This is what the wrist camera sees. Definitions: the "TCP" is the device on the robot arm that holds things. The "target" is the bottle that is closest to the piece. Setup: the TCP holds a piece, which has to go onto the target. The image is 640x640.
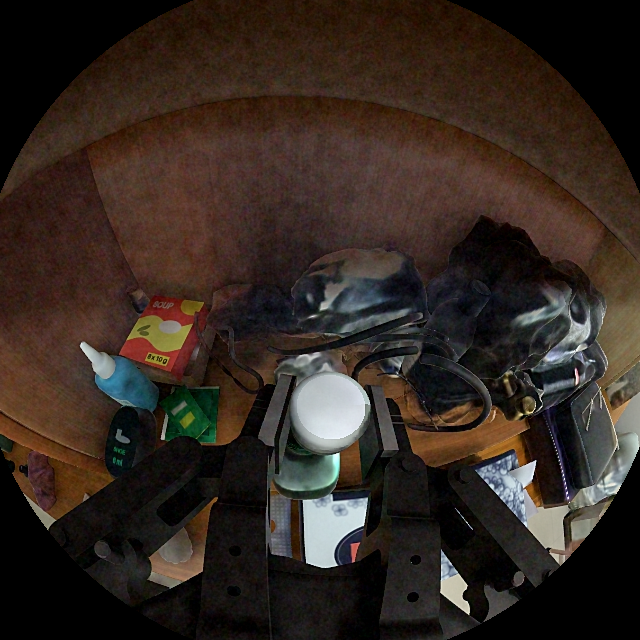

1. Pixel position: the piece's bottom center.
(324, 422)
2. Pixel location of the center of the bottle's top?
(304, 426)
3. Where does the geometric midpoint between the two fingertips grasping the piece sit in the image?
(328, 405)
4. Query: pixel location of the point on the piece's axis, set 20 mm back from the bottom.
(330, 409)
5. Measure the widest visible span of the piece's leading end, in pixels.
68 px
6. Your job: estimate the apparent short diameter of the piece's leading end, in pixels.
64 px
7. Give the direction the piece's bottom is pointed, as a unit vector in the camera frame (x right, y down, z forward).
[-0.08, 0.63, 0.77]
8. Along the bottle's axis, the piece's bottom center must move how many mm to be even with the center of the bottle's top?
Unclear when looking along the axis: roughly 6 to 19 mm. A look from the side would help.
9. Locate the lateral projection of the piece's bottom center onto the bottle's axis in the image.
(304, 422)
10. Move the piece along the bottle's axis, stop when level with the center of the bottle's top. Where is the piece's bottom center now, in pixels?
(323, 426)
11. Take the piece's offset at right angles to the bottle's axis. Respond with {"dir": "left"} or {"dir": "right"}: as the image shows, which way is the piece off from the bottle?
{"dir": "right"}
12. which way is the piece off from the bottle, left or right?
right
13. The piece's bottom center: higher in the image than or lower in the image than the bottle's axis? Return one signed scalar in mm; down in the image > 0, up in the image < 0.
-0.3
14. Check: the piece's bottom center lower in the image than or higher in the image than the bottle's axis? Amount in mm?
higher, 0.3 mm
